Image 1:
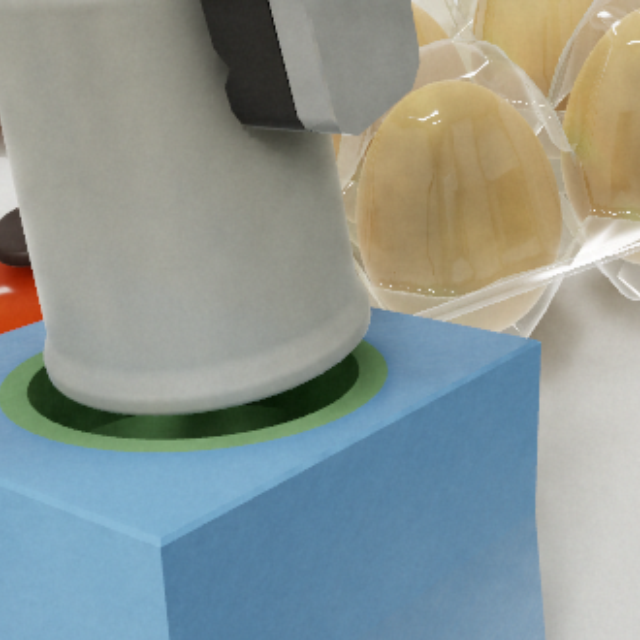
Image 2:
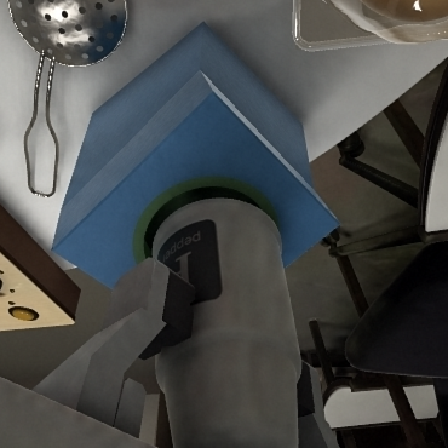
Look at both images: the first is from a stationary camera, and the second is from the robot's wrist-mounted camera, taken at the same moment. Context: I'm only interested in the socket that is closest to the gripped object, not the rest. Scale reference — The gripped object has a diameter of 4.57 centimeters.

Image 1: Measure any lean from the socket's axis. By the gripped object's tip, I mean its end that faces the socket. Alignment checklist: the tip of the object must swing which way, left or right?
left
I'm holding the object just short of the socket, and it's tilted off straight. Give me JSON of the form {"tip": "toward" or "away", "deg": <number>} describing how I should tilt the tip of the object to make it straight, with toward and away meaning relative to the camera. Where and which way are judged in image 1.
{"tip": "toward", "deg": 6}
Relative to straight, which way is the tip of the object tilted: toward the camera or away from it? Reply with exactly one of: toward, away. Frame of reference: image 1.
away
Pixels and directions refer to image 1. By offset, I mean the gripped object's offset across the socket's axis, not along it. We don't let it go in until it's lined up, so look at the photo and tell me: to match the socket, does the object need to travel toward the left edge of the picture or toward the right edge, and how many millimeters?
Toward the left edge, 2.5 mm
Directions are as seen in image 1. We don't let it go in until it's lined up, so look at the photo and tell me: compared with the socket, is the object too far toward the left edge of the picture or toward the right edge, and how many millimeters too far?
Toward the right edge, 2.5 mm
